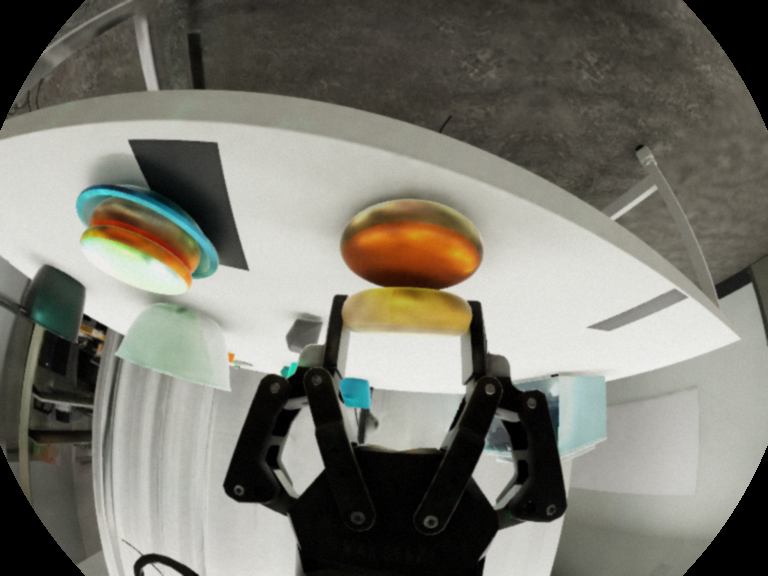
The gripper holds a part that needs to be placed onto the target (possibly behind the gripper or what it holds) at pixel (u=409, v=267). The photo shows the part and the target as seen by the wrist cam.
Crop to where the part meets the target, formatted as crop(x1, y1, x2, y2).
crop(260, 150, 520, 410)
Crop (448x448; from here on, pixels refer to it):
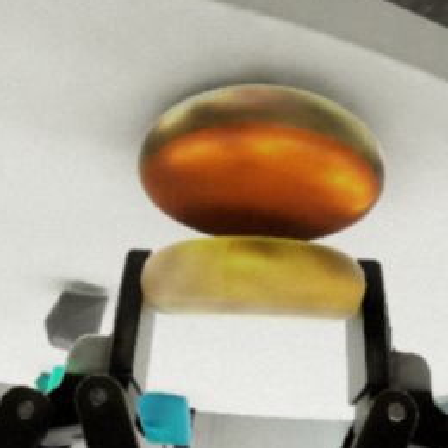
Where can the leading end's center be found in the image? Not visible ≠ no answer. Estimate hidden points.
[257, 253]
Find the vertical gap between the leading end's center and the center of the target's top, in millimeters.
7.1
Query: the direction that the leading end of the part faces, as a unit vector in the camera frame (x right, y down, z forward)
[0.06, -0.98, 0.21]
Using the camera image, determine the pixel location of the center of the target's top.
[258, 202]
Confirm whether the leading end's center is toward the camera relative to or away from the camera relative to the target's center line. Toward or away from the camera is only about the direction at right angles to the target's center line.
Away
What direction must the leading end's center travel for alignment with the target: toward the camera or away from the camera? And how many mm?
17.0 mm toward
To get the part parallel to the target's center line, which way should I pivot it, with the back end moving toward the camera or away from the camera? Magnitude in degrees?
12.2° toward
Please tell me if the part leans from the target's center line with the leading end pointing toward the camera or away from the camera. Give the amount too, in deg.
12.2° toward
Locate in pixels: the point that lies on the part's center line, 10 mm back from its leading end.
[255, 288]
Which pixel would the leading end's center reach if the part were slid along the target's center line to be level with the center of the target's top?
[258, 230]
